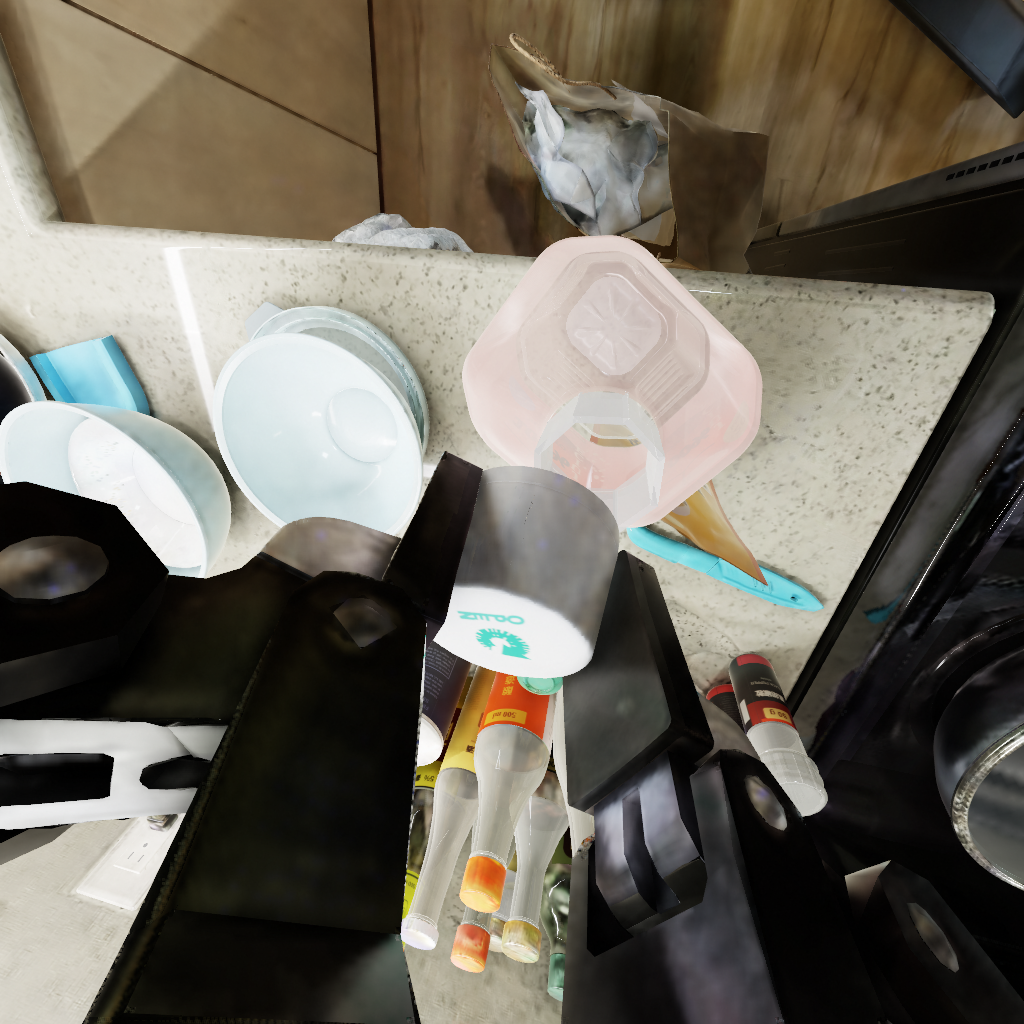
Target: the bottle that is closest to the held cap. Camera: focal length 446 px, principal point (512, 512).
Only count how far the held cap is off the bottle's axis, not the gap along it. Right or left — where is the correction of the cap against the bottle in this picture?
Right
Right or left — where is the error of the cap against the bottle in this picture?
Left
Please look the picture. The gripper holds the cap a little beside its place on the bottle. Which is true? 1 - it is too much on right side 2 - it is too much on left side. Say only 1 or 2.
2
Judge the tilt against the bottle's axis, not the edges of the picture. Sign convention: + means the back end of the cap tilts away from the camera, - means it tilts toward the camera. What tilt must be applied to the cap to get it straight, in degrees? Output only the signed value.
-20
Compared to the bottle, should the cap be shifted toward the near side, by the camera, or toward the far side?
Toward the near side, 8.2 mm.
